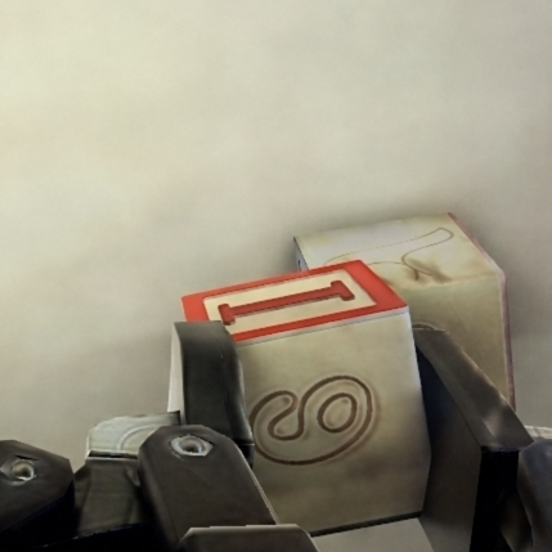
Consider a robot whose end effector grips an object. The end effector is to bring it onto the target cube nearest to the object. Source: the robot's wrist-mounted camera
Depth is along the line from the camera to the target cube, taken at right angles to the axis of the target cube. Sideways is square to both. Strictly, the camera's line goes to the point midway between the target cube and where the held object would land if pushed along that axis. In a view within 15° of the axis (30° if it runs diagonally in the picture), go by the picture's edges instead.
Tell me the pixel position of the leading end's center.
(285, 365)

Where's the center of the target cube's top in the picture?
(421, 369)

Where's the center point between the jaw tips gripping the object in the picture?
(297, 388)

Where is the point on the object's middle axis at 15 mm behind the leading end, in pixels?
(302, 397)

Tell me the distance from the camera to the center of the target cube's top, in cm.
19.6 cm

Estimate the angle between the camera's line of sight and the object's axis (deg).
20.4

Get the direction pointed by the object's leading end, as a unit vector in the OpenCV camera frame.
[0.04, -0.16, 0.99]

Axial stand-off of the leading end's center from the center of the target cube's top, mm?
5.6 mm

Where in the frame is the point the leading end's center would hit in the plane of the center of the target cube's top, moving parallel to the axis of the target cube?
(280, 350)

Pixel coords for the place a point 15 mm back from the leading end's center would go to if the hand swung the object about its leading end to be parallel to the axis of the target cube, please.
(301, 410)

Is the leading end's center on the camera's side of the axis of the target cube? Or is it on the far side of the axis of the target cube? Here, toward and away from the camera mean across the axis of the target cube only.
camera's side

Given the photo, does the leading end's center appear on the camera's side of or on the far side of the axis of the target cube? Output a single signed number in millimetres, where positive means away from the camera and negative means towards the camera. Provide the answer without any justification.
-13.7

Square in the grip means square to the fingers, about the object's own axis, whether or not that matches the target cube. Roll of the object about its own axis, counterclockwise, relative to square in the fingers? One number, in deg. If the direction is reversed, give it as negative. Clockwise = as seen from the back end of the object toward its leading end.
12.9

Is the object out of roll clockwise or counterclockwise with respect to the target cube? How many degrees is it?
1.5° counterclockwise

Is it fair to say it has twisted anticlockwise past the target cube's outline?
Yes

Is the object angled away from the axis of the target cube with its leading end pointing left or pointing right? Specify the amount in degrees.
4.1° left

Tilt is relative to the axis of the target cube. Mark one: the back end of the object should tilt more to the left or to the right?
left

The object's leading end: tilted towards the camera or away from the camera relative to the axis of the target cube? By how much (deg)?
7.6° away

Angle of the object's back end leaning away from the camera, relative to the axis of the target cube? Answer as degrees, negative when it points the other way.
-7.6

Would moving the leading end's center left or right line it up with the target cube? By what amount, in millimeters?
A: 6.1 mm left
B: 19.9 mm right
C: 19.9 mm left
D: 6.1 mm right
B
